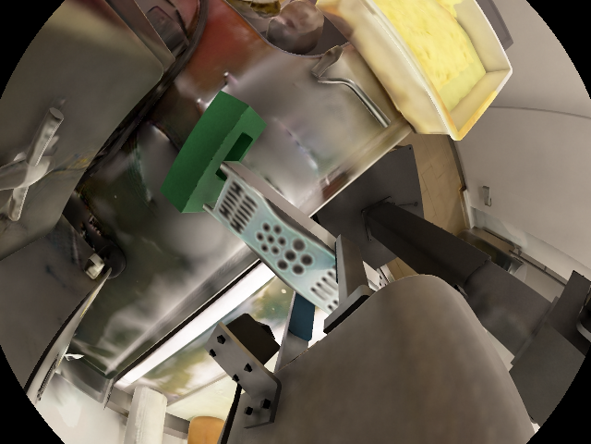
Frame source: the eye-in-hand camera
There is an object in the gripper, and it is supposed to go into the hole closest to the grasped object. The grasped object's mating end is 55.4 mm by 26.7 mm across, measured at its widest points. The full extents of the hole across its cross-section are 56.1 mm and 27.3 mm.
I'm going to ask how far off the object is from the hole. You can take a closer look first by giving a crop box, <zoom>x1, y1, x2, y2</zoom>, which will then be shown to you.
<zoom>60, 90, 360, 390</zoom>
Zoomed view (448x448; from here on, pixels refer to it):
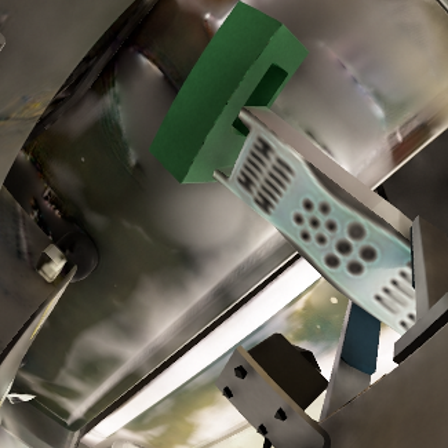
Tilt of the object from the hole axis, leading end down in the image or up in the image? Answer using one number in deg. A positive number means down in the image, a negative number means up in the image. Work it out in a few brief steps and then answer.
Leading end at (237, 141)
50 mm back along its center line: (291, 188)
If it were straight, that would be at (293, 187)
The difference has a component of 1.7 px down in the image
At about 1.64 px/mm, that's 1.7 / 1.64 = 1.0 mm
Its back end leans asin(1.0 / 50) = 1° that way, so its leading end points up in the image
Final answer: -1
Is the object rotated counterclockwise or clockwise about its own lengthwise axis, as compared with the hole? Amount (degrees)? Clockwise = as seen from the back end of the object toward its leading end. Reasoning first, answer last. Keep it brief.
Across its leading end, its midline runs from (222, 174) to (254, 105)
Matched to the hole, that would run from (216, 175) to (260, 106)
So it's rolled about 15° counterclockwise
Final answer: 15 deg counterclockwise
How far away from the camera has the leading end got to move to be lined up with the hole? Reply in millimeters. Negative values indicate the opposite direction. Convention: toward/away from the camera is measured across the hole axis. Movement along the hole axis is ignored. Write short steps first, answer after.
Leading end at (237, 141), hole at (258, 101)
Gap along the axis ≈ 9.8 mm
Pushed straight in, it lands at (227, 133)
Its miss has a component of 4.8 px towards the camera
Scale that way ≈ 0.73 px/mm
Offset = 4.8 / 0.73 = 6.6 mm
Final answer: 6.6
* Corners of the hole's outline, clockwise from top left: (273, 61), (289, 72), (246, 136), (226, 132)
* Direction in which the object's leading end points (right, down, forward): [-0.77, -0.62, 0.13]
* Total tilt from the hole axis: 1 deg
